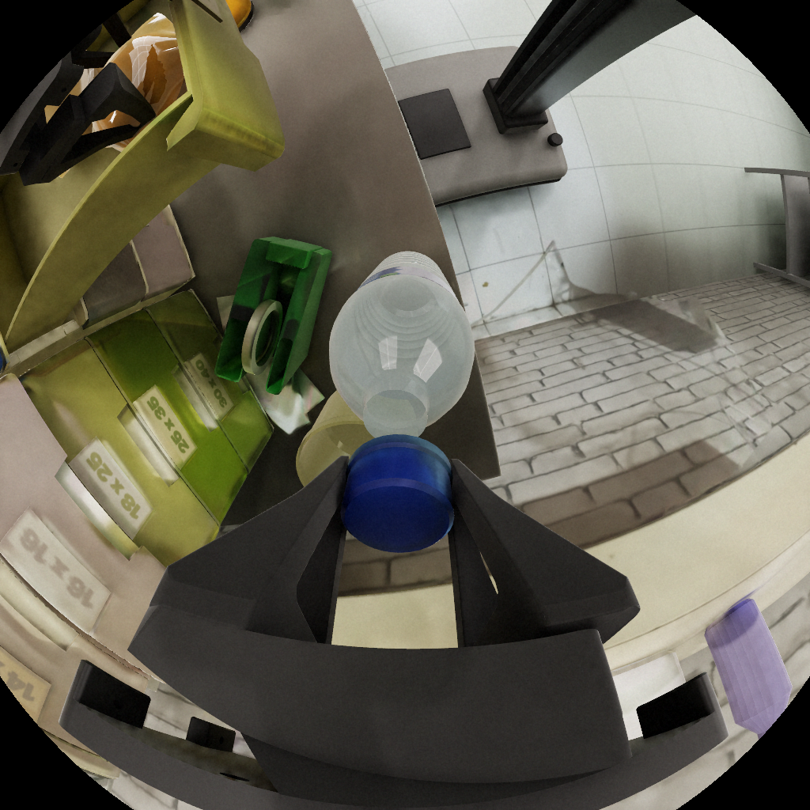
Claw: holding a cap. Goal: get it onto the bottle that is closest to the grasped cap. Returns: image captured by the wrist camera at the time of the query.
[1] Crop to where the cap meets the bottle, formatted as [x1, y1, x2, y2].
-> [280, 390, 500, 610]
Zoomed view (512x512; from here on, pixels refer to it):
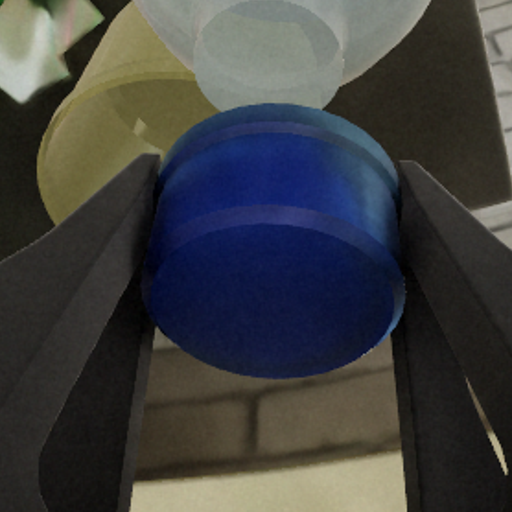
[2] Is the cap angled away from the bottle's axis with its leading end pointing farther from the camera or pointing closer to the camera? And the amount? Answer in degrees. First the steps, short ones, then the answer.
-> Leading end at [277, 203]
20 mm back along its center line: [271, 310]
If it were straight, that would be at [271, 310]
The difference has a component of 0.5 px closer to the camera
At about 5.01 px/mm, that's 0.5 / 5.01 = 0.1 mm
Its tail end leans asin(0.1 / 20) = 0° that way
=> 0 deg
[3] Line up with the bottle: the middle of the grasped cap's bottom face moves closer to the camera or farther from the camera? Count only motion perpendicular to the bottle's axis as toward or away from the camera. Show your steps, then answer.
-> Leading end at [277, 203], bottle at [267, 66]
Gap along the axis ≈ 29.8 mm
Pushed straight on, it lands at [284, 87]
Its miss has a component of 20.0 px farther from the camera
Scale that way ≈ 4.83 px/mm
Offset = 20.0 / 4.83 = 4.1 mm
=> closer
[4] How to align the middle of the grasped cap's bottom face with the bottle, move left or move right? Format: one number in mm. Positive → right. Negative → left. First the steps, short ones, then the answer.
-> Leading end at [277, 203], bottle at [267, 66]
Gap along the axis ≈ 29.8 mm
Pushed straight on, it lands at [284, 87]
Its miss has a component of 18.6 px right
Scale that way ≈ 5.79 px/mm
Offset = 18.6 / 5.79 = 3.2 mm
=> -3.2
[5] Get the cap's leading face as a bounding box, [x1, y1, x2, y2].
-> [156, 103, 400, 285]
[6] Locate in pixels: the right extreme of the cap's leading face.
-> [400, 211]
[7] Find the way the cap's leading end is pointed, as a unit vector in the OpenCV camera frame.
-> [0.02, -0.50, 0.87]
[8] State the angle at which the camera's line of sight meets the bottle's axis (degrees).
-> 33 deg
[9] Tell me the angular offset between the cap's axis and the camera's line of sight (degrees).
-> 42 deg
